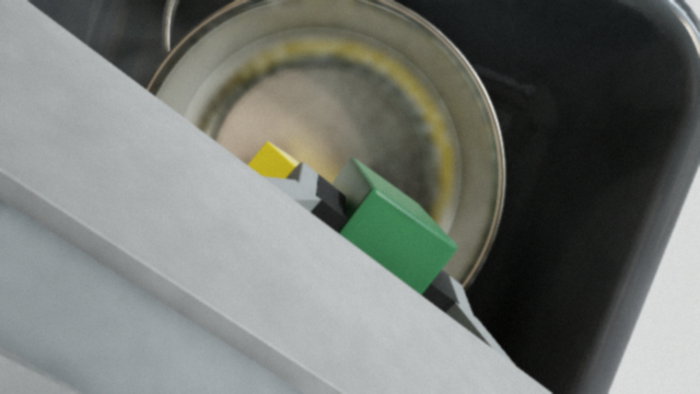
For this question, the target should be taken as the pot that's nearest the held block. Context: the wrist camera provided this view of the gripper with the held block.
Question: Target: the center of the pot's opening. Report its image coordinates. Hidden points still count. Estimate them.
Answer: (318, 180)

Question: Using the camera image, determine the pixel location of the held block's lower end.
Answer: (349, 230)

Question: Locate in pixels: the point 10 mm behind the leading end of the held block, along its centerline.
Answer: (353, 241)

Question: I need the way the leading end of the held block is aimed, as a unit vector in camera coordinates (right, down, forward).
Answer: [-0.13, -0.25, 0.96]

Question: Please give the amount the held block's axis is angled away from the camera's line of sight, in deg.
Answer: 19.6°

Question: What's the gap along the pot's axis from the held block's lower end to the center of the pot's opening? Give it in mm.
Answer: Hard to tell when looking along the axis: roughly 0 to 17 mm. A side view would help.

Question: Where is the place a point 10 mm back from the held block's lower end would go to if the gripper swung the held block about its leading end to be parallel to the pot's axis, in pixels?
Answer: (350, 235)

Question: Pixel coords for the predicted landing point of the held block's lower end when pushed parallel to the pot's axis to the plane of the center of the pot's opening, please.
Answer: (347, 224)

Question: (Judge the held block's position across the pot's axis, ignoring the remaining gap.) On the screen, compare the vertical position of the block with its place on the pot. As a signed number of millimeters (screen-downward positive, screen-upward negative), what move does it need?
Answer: -14.2 mm

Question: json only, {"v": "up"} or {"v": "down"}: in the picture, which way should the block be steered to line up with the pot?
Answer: {"v": "up"}

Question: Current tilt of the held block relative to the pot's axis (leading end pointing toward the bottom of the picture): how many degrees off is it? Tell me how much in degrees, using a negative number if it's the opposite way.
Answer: -10.0

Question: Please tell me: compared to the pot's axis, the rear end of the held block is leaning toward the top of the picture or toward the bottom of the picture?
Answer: Down

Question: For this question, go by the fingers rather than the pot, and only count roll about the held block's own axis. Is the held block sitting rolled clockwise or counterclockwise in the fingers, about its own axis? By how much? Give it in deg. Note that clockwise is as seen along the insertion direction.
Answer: Counterclockwise, 3.0°

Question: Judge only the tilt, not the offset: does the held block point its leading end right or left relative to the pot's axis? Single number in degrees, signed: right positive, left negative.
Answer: -4.8

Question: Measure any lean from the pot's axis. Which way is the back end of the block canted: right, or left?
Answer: It's canted right.
